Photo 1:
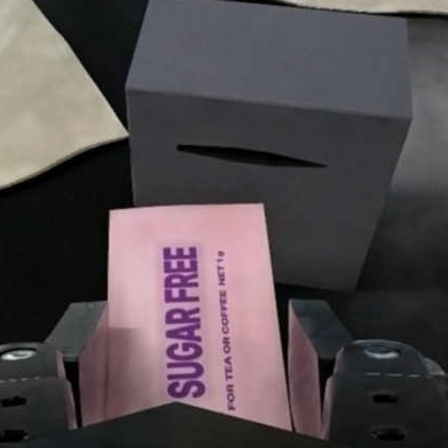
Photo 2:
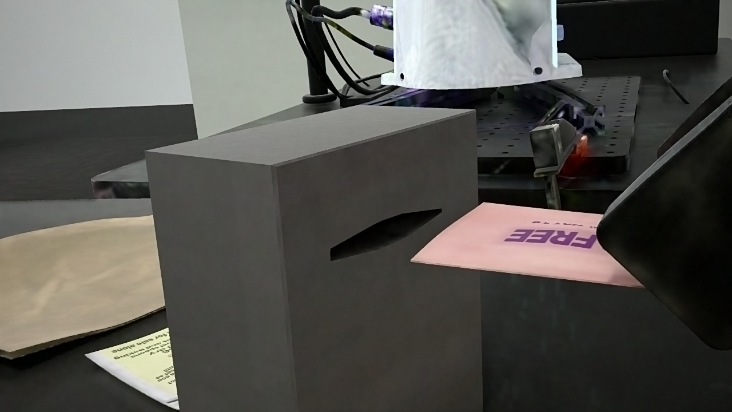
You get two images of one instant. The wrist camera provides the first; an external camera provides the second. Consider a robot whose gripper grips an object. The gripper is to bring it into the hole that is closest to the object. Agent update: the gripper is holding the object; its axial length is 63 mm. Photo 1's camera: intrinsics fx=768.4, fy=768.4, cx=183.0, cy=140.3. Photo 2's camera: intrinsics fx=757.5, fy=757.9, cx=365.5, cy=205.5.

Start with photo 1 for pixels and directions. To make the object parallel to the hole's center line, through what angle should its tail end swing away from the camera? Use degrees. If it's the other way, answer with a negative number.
-2

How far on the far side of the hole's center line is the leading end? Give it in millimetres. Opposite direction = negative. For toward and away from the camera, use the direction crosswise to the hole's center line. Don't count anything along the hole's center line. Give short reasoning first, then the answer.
Photo 1: leading end at [186, 205], hole at [251, 157]
Photo 2: leading end at [449, 227], hole at [391, 230]
Let g be the gap along the axis, d the offset away from photo 1's camera, and s the offset to the right in photo 1
s ≈ -13.5 mm
In photo 1 it looks 12.7 mm out along the axis: 0.77 g + 0.64 d + 0.03 s = 12.7
In photo 2 it looks -2.3 mm across the axis (down is positive): 0.95 d - 0.3 s = -2.3
Solving: g = 22.6 mm, d = -6.7 mm
Answer: -6.7

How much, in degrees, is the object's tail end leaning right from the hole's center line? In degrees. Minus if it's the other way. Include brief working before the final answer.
Leading end at [186, 205]
30 mm back along its center line: [192, 328]
If it were straight, that would be at [165, 324]
The difference has a component of 27.6 px right
At about 4.93 px/mm, that's 27.6 / 4.93 = 5.6 mm
Its tail end leans asin(5.6 / 30) = 11° that way, so its leading end points left
Answer: 11

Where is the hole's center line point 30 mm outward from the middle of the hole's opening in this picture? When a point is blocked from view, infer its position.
[239, 257]

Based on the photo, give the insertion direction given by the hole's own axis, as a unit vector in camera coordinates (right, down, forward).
[0.15, -0.75, 0.65]

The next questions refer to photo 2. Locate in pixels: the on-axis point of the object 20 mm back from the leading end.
[566, 241]

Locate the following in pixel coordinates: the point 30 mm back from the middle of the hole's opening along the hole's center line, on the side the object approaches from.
[524, 252]

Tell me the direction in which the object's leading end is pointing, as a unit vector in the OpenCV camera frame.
[-0.88, -0.10, 0.46]

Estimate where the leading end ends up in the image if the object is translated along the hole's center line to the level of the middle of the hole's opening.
[347, 211]

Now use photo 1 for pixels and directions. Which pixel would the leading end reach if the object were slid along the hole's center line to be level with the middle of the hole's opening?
[199, 131]

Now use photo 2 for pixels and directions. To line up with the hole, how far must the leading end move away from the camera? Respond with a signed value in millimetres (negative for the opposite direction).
14.9

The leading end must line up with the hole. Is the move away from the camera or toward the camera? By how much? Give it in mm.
Away, 14.9 mm

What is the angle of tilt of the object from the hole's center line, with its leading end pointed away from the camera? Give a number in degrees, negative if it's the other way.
-11
